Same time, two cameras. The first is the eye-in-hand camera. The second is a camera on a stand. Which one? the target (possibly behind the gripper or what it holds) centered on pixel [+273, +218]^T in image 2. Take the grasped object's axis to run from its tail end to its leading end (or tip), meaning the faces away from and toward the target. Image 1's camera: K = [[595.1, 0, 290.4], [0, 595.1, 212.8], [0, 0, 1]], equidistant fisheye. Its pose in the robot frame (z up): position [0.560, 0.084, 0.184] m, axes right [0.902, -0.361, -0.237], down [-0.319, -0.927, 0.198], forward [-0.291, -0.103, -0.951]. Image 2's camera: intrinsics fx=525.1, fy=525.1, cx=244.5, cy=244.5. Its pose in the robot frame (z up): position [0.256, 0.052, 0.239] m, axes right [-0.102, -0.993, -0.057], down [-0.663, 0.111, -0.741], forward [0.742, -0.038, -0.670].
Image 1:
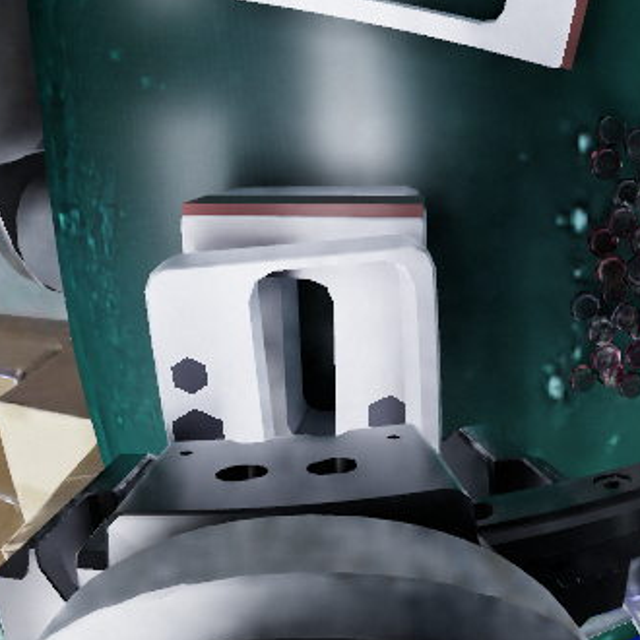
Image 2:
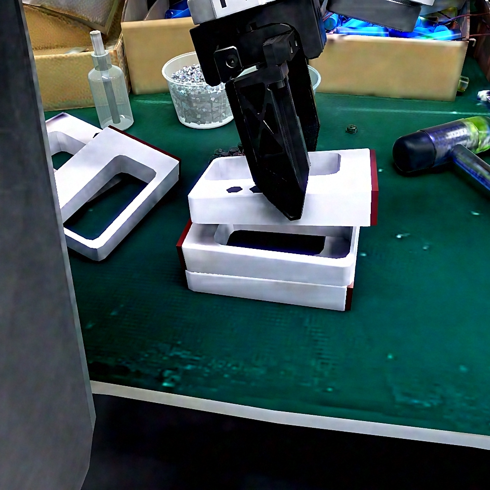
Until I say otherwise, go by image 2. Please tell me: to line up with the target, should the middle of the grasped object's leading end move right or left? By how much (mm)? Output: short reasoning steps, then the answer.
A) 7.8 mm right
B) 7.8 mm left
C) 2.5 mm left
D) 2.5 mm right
Leading end at [286, 200], target at [273, 218]
Gap along the axis ≈ 12.5 mm
Pushed straight on, it lands at [286, 216]
Its miss has a component of 12.9 px right
Scale that way ≈ 1.66 px/mm
Offset = 12.9 / 1.66 = 7.8 mm
Answer: B

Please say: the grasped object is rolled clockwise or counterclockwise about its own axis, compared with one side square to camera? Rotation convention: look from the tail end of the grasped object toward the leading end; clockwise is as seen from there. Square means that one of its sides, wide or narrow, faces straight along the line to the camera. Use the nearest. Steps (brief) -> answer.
Across its leading end, its midline runs from [203, 199] to [375, 200]
Square to the camera, that would run from [201, 204] to [374, 195]
So it's rolled about 8° clockwise
Answer: clockwise

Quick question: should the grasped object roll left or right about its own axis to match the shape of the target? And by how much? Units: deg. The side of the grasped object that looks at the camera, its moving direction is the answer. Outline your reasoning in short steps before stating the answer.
Across its leading end, its midline runs from [203, 199] to [375, 200]
Matched to the target, that would run from [205, 197] to [375, 203]
So it's rolled about 4° right
Answer: left, 4°

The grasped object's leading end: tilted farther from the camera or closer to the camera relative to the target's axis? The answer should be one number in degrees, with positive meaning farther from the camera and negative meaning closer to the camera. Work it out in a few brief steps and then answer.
If it were straight, the grasped object would be seen about 53° from end-on
It's seen about 67° from end-on
Its tail end leans 67 - 53 = 14° farther from the camera, so its leading end points closer to the camera
Answer: -14

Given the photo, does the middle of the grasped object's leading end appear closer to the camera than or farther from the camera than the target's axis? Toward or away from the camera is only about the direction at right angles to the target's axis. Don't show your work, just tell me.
farther

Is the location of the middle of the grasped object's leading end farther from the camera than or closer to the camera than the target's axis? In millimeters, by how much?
farther, 2.0 mm

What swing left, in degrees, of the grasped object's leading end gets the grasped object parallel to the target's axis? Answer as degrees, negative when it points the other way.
2

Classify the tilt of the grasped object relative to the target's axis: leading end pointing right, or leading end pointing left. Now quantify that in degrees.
right, 2°
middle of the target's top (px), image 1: [302, 384]
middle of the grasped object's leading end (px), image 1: [305, 429]
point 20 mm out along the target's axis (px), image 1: [284, 419]
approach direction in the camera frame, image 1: [0.24, -0.20, 0.95]
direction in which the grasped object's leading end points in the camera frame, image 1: [0.01, -0.12, 0.99]
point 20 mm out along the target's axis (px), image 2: [273, 192]
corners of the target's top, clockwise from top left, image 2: [209, 179], [362, 194], [353, 267], [177, 245]
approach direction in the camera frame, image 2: [0.06, 0.74, 0.67]
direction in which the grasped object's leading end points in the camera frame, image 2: [0.07, 0.88, 0.47]
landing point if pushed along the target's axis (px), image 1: [315, 406]
